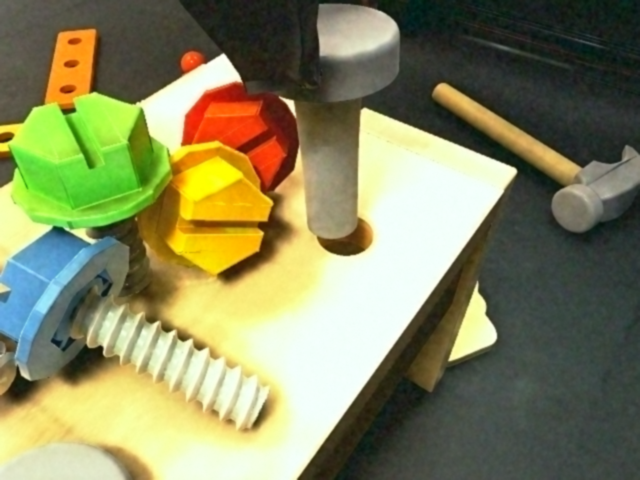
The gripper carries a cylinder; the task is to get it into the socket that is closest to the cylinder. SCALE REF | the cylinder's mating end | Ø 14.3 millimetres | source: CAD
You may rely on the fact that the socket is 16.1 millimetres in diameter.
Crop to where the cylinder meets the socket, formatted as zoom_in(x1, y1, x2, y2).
zoom_in(190, 30, 440, 280)
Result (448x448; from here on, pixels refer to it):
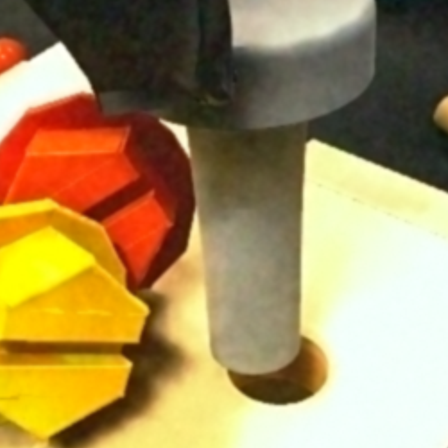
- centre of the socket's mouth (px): x=277, y=366
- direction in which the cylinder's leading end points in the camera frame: [0.04, 0.76, 0.65]
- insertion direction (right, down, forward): [-0.01, 0.68, 0.73]
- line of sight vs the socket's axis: 43 degrees
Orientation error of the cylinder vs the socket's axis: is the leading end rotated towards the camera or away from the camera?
towards
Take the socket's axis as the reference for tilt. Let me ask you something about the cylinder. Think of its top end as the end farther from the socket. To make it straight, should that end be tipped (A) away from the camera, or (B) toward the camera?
B
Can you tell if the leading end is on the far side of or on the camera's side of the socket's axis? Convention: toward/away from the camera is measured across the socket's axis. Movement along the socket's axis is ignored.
far side
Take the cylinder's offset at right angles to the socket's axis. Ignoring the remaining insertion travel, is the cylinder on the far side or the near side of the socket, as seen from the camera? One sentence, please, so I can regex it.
It is on the far side.
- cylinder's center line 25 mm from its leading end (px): x=249, y=208
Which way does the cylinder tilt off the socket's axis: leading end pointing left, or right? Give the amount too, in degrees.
4 degrees right
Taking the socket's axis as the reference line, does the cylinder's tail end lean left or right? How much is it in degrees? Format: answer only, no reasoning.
4 degrees left
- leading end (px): x=254, y=346
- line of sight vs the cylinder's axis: 51 degrees
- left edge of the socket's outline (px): x=226, y=363
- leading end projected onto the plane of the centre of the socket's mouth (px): x=254, y=361
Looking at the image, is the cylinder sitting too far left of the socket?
Yes
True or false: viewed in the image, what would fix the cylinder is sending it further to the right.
True
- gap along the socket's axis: 3.4 mm
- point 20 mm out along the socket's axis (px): x=284, y=270
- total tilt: 7 degrees
